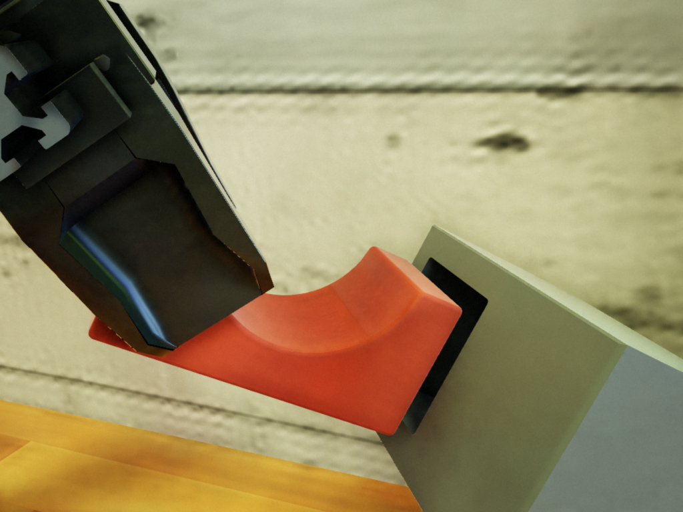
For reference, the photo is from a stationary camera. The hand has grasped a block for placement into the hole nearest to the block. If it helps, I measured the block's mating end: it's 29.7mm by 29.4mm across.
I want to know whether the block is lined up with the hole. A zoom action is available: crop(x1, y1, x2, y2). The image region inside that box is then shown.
crop(180, 122, 570, 512)
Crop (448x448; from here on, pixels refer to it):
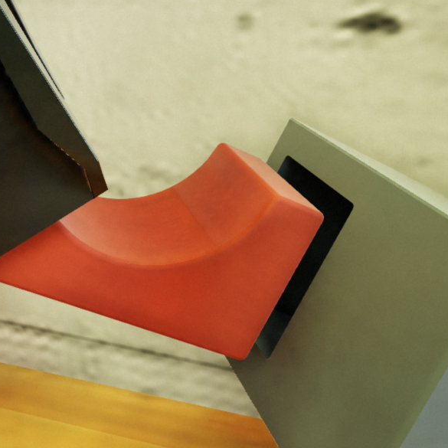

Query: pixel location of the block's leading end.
[255, 253]

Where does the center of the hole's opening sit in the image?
[278, 249]

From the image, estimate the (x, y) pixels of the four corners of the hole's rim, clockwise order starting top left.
[287, 154], [355, 205], [267, 360], [216, 284]

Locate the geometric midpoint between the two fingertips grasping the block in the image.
[44, 173]

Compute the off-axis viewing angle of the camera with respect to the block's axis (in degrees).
61°

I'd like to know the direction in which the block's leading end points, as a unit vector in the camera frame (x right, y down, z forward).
[0.85, 0.37, 0.37]

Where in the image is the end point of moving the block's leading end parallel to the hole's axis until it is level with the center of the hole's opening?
[270, 260]

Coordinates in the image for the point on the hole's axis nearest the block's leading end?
[262, 242]

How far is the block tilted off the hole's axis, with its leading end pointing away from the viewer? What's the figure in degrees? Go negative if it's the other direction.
2

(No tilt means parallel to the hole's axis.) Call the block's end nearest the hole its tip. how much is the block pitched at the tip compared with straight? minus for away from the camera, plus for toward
-2°

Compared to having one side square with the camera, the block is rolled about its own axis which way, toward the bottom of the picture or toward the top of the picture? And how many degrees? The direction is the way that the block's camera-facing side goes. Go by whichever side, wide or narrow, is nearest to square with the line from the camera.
Down, 15°

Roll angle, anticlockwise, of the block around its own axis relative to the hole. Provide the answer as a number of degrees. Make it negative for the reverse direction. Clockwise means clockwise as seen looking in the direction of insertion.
-1

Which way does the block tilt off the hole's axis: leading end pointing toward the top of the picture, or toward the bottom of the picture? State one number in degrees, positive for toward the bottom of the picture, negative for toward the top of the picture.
-1

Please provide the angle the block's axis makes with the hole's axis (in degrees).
2°
